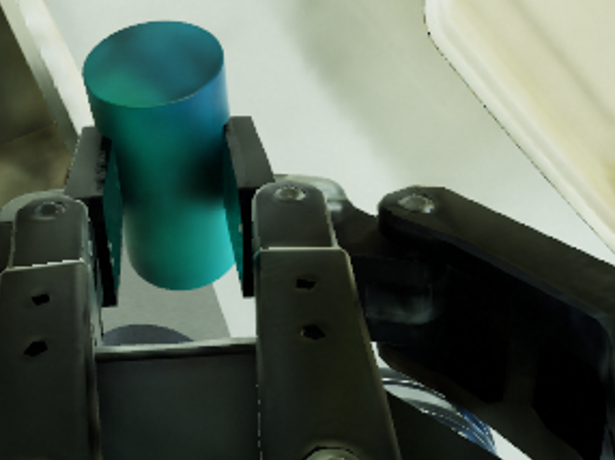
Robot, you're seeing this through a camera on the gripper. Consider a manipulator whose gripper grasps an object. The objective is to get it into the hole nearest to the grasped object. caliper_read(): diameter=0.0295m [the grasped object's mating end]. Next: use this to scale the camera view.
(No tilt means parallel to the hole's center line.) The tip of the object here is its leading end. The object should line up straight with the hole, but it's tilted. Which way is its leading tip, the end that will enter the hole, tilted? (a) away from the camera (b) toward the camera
a
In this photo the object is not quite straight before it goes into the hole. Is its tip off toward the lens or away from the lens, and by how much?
Away from the lens, 20°
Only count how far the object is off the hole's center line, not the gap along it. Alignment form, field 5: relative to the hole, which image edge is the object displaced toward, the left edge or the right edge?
Right edge
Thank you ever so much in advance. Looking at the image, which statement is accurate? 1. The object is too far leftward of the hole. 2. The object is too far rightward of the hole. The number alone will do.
2
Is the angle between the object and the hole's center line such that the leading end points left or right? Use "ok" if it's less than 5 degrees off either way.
right
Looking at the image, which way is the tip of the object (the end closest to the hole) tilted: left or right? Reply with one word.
right
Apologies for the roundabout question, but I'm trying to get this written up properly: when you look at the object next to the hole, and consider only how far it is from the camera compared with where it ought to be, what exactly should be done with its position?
Move it closer to the camera
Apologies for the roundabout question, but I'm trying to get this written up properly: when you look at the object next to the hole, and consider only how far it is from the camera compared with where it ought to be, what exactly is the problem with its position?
It's too far from the camera
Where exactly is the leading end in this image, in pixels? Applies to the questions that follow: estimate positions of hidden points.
[184, 242]
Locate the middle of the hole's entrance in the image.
[150, 368]
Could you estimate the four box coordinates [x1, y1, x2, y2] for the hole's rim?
[83, 324, 215, 421]
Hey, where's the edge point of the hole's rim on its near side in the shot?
[141, 420]
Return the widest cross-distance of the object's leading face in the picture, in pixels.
115 px
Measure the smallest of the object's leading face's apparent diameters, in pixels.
91 px
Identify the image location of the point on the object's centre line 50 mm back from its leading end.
[157, 92]
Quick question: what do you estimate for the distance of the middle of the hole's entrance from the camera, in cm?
20.6 cm
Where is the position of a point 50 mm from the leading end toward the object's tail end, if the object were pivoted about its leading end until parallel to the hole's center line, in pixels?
[215, 58]
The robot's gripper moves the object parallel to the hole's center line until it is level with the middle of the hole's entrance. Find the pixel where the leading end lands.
[164, 356]
